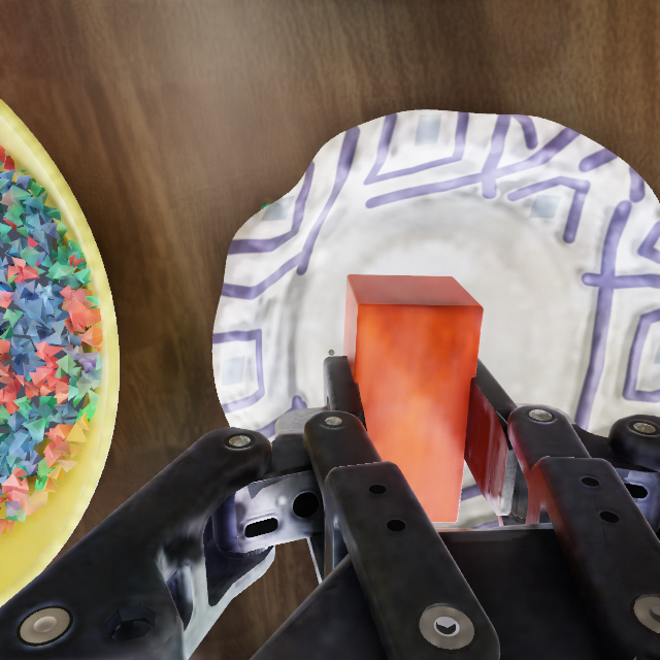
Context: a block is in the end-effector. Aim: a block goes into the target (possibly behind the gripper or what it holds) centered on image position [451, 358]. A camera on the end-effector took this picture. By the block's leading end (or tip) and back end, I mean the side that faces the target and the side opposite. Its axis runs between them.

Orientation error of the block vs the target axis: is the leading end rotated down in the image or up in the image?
up
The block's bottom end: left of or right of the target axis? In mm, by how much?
left, 19 mm
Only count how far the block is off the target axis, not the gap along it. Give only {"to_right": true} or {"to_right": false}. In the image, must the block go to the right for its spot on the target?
{"to_right": true}
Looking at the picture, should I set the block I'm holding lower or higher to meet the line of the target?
higher
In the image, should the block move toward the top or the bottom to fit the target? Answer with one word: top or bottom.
top
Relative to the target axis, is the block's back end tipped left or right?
right
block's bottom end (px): x=392, y=375
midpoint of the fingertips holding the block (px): x=398, y=386
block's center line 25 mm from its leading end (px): x=409, y=416
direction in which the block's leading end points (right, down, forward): [-0.07, -0.33, 0.94]
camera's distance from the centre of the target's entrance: 19.9 cm
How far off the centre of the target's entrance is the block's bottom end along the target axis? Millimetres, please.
Can't tell exactly when looking along the axis: probably 2 to 22 mm. A side view would settle it.
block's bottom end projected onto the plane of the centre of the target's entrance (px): x=388, y=364
